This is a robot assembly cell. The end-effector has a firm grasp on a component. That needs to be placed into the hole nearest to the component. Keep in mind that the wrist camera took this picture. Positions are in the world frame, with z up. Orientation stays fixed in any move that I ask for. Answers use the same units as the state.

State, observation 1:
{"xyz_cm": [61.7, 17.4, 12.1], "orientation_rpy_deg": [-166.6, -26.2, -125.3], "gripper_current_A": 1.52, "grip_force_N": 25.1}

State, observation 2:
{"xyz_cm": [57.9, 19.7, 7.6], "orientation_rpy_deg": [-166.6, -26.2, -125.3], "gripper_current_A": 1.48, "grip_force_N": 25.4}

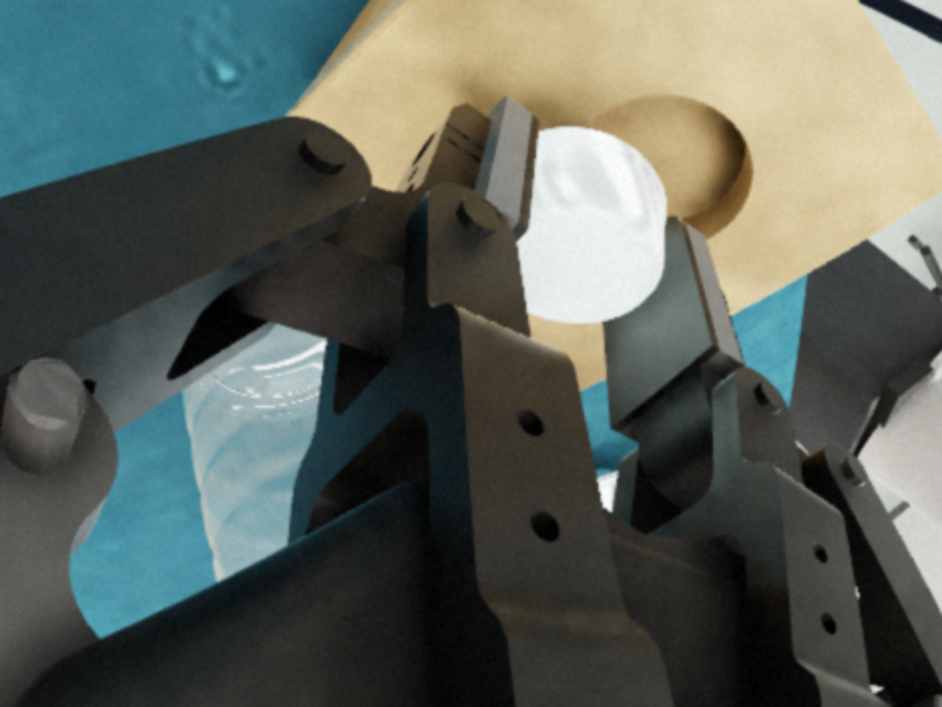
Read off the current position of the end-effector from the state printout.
[57.9, 19.7, 7.6]

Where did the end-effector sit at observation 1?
[61.7, 17.4, 12.1]

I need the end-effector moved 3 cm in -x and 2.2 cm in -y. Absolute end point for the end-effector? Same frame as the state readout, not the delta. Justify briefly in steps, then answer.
Now at [57.9, 19.7, 7.6]
Move by [-3.0, -2.2, 0.0]
x: 57.9 - 3.0 = 54.9
y: 19.7 - 2.2 = 17.5
z: 7.6 + 0.0 = 7.6
Answer: [54.9, 17.5, 7.6]
